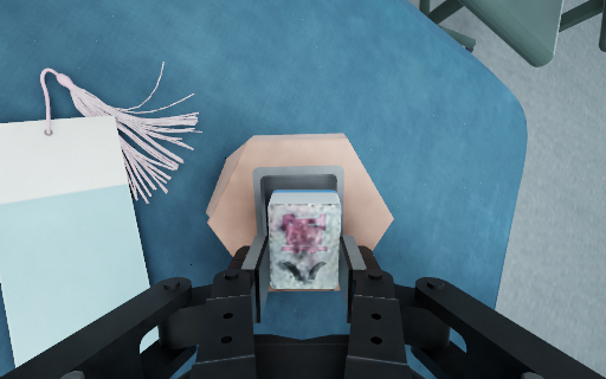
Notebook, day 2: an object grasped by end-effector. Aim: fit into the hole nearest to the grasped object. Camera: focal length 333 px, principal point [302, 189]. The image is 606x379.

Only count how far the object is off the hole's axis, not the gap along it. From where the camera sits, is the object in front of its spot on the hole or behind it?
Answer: behind

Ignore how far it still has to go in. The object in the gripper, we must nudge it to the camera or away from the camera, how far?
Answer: To the camera, 4.4 mm.

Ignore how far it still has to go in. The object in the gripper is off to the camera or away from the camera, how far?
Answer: Away from the camera, 4.4 mm.

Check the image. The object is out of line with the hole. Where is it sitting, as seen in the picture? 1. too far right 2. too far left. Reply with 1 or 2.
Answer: 1

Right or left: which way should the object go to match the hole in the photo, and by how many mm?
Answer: Left, 2.7 mm

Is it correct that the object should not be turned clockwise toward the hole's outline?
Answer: Yes

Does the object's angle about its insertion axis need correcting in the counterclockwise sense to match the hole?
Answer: Yes.

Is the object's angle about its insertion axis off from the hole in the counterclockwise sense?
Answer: No.
